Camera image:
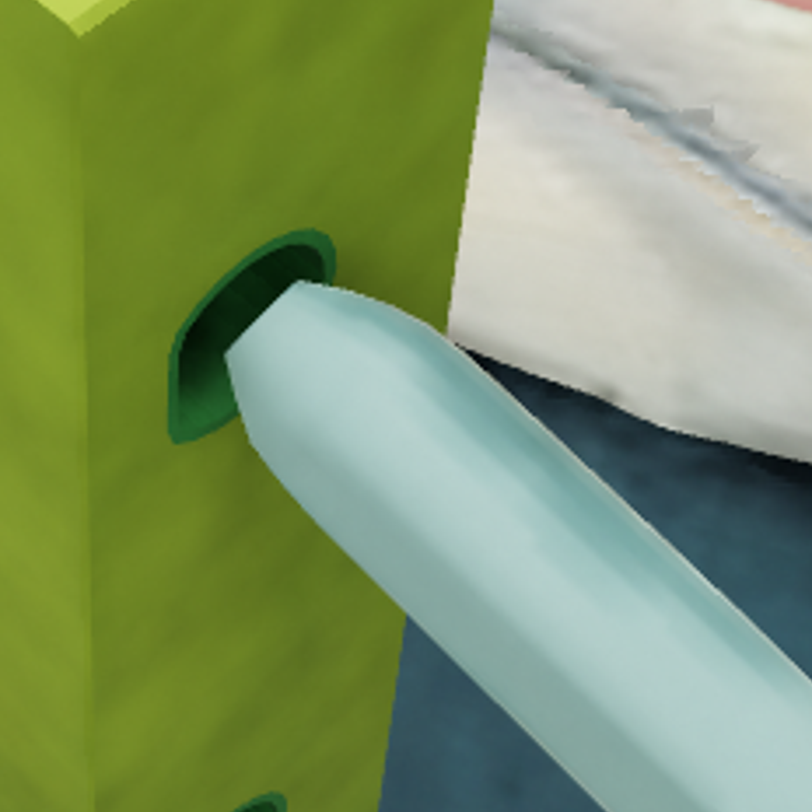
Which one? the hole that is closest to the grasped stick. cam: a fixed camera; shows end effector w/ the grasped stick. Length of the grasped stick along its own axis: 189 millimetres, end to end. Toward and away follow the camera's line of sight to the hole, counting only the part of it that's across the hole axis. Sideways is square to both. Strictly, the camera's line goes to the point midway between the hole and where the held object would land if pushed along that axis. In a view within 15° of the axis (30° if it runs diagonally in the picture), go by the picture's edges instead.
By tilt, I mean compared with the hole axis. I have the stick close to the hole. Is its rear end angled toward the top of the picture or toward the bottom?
Bottom

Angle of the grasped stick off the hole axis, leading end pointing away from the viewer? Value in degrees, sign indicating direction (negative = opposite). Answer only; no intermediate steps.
-22

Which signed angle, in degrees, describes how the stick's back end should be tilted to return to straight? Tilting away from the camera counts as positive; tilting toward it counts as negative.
-22°

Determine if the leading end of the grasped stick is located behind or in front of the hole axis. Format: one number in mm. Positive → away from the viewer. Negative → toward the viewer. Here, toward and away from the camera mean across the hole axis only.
-7

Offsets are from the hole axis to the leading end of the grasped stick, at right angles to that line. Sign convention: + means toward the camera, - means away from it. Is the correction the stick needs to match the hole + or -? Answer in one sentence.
The correction is -.

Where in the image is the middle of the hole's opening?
(243, 338)

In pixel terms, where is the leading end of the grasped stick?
(261, 317)

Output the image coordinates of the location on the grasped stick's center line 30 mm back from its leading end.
(610, 658)

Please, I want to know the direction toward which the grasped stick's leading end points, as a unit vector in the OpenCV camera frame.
[-0.70, -0.70, 0.14]

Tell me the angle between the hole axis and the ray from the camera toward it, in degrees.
66°

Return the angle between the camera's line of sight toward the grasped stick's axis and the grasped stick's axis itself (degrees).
88°

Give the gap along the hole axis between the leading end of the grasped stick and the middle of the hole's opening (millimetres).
3 mm

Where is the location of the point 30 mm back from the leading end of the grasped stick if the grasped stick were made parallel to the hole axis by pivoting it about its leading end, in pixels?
(630, 617)

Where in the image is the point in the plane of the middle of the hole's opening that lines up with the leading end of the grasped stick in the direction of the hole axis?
(224, 287)

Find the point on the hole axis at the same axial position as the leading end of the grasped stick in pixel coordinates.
(279, 368)
